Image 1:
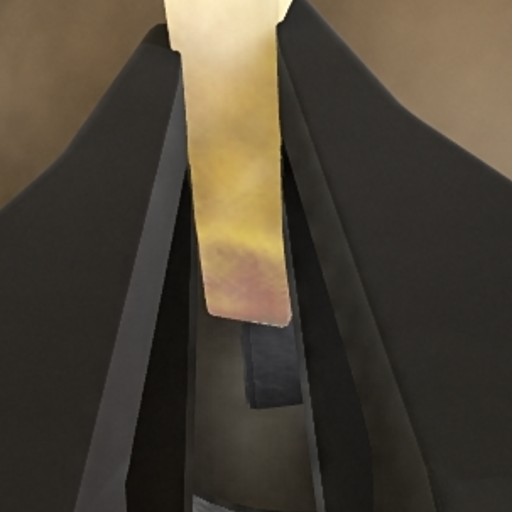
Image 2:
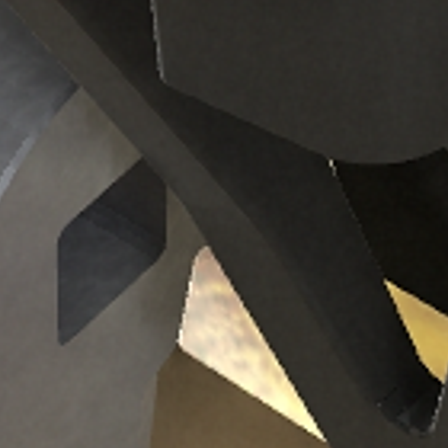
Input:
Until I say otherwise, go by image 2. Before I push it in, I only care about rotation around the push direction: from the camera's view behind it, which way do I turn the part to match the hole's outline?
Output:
Counterclockwise
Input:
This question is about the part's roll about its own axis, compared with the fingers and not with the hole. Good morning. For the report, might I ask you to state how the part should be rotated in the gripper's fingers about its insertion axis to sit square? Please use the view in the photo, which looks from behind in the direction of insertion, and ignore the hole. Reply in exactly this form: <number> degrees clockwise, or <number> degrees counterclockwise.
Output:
11 degrees counterclockwise
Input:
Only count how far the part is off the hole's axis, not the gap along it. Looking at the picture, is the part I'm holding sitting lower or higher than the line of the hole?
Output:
higher
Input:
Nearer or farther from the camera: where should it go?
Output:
nearer
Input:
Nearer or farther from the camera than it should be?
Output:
farther
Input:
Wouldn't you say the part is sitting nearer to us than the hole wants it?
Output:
No
